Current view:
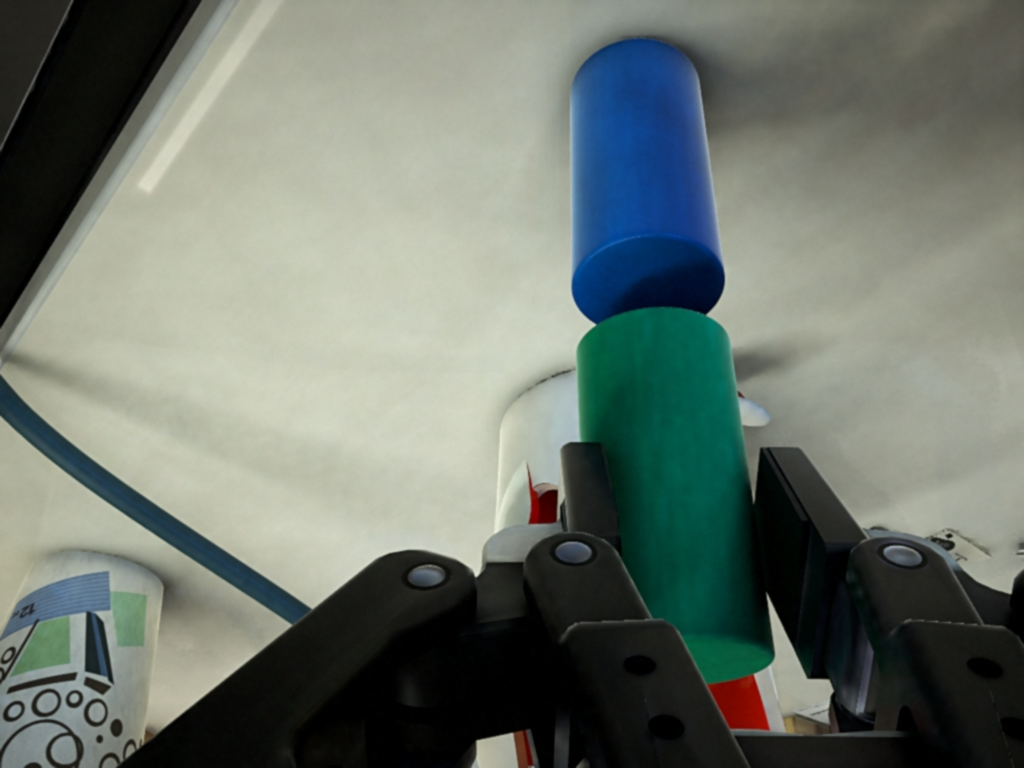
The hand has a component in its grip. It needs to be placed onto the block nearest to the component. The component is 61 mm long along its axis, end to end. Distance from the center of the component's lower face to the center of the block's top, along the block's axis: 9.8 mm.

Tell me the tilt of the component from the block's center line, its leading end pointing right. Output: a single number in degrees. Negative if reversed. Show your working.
Leading end at [652, 349]
50 mm back along its center line: [675, 600]
If it were straight, that would be at [668, 590]
The difference has a component of 6.7 px right
At about 6.12 px/mm, that's 6.7 / 6.12 = 1.1 mm
Its back end leans asin(1.1 / 50) = 1° that way, so its leading end points left
So: -1
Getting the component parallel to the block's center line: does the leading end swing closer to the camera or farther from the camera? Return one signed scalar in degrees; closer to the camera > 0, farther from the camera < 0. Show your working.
If it were straight, the component would be seen about 52° from end-on
It's seen about 58° from end-on
Its back end leans 58 - 52 = 6° farther from the camera, so its leading end points closer to the camera
So: -6
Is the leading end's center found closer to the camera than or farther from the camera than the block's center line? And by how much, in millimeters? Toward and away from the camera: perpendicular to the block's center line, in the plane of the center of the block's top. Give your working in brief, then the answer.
Leading end at [652, 349], block at [647, 289]
Gap along the axis ≈ 9.8 mm
Pushed straight on, it lands at [649, 311]
Its miss has a component of 21.7 px farther from the camera
Scale that way ≈ 3.34 px/mm
Offset = 21.7 / 3.34 = 6.5 mm
So: 6.5 mm farther
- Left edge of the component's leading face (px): [575, 356]
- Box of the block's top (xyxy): [571, 235, 725, 337]
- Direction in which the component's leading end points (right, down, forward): [-0.01, -0.86, 0.51]
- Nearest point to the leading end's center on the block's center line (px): [650, 328]
